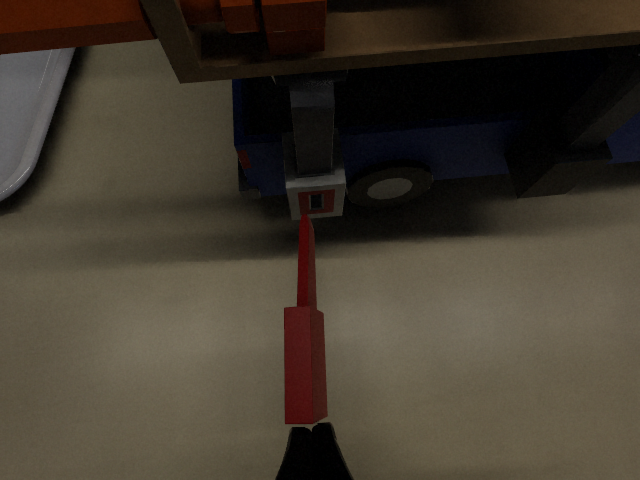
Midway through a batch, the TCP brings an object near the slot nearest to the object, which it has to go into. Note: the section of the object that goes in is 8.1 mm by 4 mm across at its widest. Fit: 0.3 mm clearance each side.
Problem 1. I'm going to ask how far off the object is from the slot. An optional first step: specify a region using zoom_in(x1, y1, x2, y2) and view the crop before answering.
zoom_in(240, 160, 390, 310)
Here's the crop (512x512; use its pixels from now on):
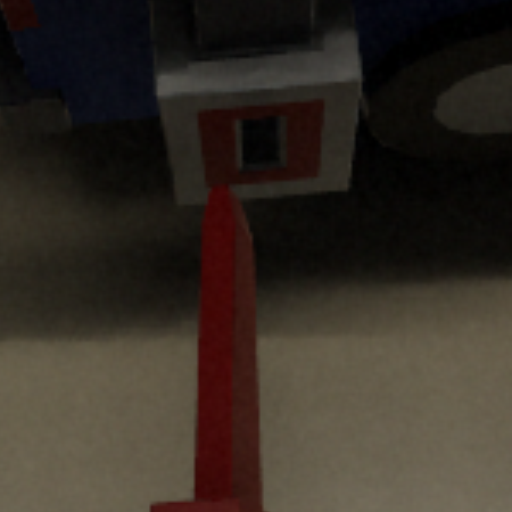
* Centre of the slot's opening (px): (261, 145)
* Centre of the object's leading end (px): (226, 193)
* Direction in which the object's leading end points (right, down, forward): [-0.04, -0.95, 0.32]
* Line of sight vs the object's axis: 68°
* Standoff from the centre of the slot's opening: 6 mm
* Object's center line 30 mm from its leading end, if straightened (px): (249, 451)
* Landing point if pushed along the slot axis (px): (222, 147)
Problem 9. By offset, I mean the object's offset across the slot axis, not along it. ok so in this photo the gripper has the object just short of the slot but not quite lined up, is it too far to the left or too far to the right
too far to the left
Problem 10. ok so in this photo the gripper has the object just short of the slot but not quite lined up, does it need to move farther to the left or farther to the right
farther to the right
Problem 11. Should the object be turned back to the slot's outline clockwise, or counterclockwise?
clockwise
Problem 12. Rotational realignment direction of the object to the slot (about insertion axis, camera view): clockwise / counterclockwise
clockwise
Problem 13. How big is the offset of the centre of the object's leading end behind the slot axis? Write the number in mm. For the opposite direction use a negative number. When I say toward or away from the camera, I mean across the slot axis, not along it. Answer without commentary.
0
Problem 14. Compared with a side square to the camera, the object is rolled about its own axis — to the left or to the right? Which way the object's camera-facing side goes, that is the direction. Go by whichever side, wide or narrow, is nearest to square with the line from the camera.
Left
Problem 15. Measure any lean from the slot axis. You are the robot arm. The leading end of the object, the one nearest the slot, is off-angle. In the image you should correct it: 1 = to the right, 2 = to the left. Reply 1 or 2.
2
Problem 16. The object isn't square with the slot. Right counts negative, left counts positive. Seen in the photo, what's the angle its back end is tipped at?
3°
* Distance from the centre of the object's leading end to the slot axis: 5 mm
